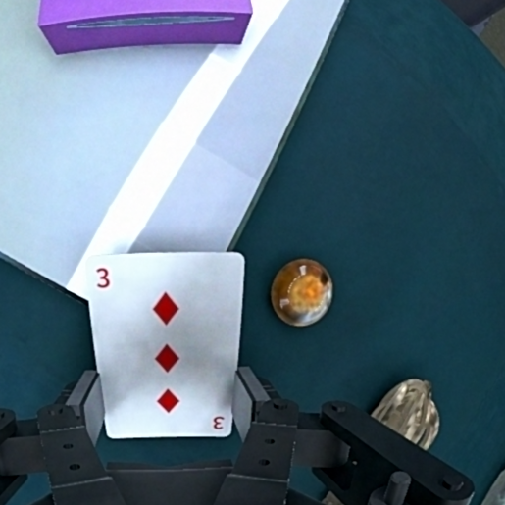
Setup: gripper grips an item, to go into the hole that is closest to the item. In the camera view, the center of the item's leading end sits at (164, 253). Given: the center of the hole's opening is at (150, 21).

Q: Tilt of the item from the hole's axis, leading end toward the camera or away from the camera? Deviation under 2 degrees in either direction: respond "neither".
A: Toward
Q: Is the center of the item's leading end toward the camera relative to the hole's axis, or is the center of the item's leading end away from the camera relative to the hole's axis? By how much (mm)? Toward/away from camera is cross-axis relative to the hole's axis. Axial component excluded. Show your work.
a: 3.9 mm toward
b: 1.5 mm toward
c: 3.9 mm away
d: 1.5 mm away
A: Leading end at (164, 253), hole at (150, 21)
Gap along the axis ≈ 94.5 mm
Pushed straight in, it lands at (155, 18)
Its miss has a component of 2.0 px toward the camera
Scale that way ≈ 1.33 px/mm
Offset = 2.0 / 1.33 = 1.5 mm
So: b
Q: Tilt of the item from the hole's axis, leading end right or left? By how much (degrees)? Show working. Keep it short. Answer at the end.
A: Leading end at (164, 253)
50 mm back along its center line: (167, 372)
If it were straight, that would be at (169, 386)
The difference has a component of 1.8 px left
At about 2.55 px/mm, that's 1.8 / 2.55 = 0.7 mm
Its rear end leans asin(0.7 / 50) = 1° that way, so its leading end points right
So: Right, 1 degree
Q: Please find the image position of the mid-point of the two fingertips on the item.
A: (167, 393)
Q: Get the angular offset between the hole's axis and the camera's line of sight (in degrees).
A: 55 degrees
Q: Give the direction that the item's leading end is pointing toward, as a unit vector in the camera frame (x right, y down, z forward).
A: [-0.02, -0.94, -0.34]
